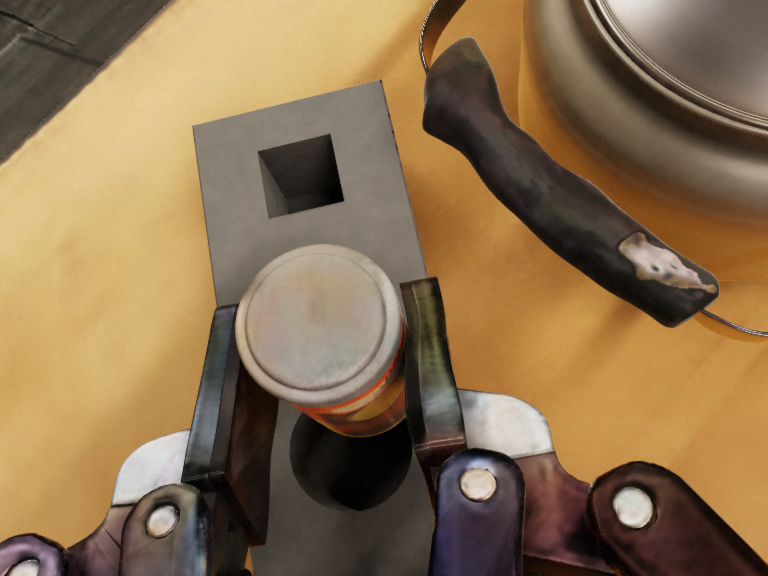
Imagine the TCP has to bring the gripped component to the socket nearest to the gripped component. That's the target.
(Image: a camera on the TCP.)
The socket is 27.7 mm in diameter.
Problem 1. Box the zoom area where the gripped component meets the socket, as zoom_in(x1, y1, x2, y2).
zoom_in(120, 126, 570, 576)
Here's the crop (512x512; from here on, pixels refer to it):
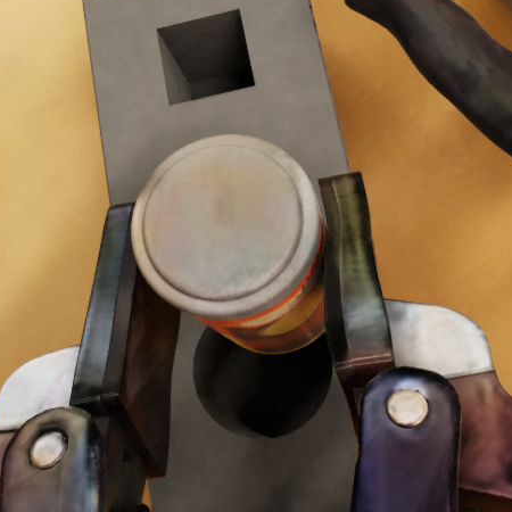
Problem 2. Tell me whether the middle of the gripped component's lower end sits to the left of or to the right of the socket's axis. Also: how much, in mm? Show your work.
Leading end at (275, 286), socket at (262, 365)
Gap along the axis ≈ 2.5 mm
Pushed straight in, it lands at (277, 288)
Its miss has a component of 14.1 px to the right
Scale that way ≈ 4.99 px/mm
Offset = 14.1 / 4.99 = 2.8 mm
Answer: Right, 2.8 mm
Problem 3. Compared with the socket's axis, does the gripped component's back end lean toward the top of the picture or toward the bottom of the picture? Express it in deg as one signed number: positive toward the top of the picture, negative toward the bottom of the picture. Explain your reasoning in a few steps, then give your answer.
Leading end at (275, 286)
50 mm back along its center line: (221, 219)
If it were straight, that would be at (224, 224)
The difference has a component of 4.8 px toward the top of the picture
At about 6.9 px/mm, that's 4.8 / 6.9 = 0.7 mm
Its back end leans asin(0.7 / 50) = 1° that way, so its leading end points toward the bottom of the picture
Answer: 1
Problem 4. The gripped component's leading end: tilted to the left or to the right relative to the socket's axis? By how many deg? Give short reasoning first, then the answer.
Leading end at (275, 286)
50 mm back along its center line: (221, 219)
If it were straight, that would be at (224, 224)
The difference has a component of 3.1 px to the left
At about 7.01 px/mm, that's 3.1 / 7.01 = 0.4 mm
Its back end leans asin(0.4 / 50) = 0° that way
Answer: 0°
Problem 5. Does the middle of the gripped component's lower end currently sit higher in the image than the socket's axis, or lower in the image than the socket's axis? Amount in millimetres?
Higher, 15.1 mm
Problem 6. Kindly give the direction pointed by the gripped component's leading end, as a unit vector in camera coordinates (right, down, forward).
[0.12, 0.31, 0.94]
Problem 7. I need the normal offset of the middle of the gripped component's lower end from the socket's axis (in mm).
15.4 mm
